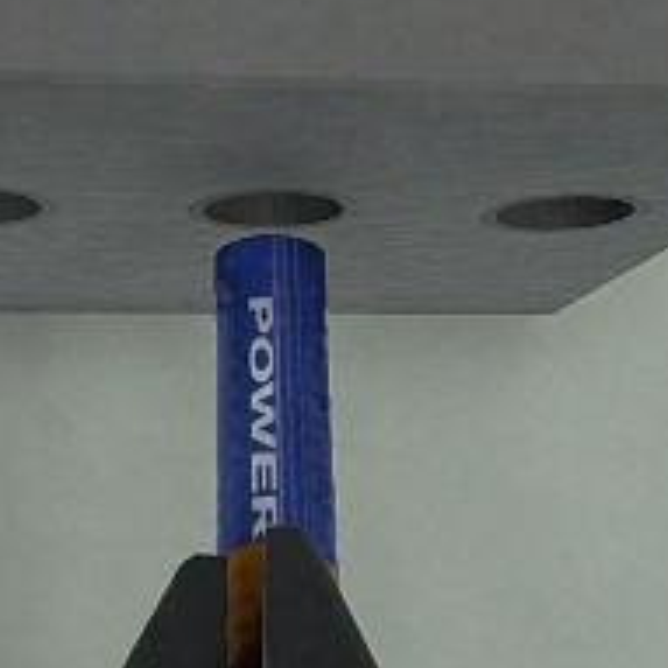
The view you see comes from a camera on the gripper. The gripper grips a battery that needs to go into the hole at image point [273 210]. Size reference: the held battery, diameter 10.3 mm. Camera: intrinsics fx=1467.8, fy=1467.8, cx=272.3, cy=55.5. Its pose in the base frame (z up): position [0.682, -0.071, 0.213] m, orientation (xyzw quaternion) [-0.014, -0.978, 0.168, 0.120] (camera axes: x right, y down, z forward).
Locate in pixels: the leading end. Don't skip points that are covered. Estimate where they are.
(269, 249)

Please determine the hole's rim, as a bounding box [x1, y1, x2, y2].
[203, 193, 344, 226]

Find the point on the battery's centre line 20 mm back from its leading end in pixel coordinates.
(274, 465)

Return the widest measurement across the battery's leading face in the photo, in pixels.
110 px

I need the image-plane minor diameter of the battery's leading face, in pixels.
44 px

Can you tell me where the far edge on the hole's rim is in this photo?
(274, 226)

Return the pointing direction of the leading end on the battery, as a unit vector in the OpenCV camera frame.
[-0.02, -0.86, 0.51]

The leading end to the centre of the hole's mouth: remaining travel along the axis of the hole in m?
0.0073 m

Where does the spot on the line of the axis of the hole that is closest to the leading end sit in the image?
(275, 280)

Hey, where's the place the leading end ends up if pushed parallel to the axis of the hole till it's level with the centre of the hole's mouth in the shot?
(268, 173)

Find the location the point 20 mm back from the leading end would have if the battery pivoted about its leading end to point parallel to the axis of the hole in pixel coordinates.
(273, 473)

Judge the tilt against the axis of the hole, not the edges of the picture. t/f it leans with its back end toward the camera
true

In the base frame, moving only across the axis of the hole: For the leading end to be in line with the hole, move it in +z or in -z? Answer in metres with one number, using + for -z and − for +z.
0.0142

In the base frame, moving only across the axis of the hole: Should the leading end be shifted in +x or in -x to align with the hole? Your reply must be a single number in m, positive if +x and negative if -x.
-0.0039

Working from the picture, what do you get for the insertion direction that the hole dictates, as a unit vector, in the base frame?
[-0.05, -1.00, 0.00]

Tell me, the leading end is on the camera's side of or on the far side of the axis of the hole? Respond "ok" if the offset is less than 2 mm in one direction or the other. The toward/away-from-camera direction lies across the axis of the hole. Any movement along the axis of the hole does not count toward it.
Camera's side

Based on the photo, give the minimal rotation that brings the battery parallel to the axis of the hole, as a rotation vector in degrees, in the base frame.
[-11, 1, 2]

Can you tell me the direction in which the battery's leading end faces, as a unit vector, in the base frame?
[-0.09, -0.98, -0.19]
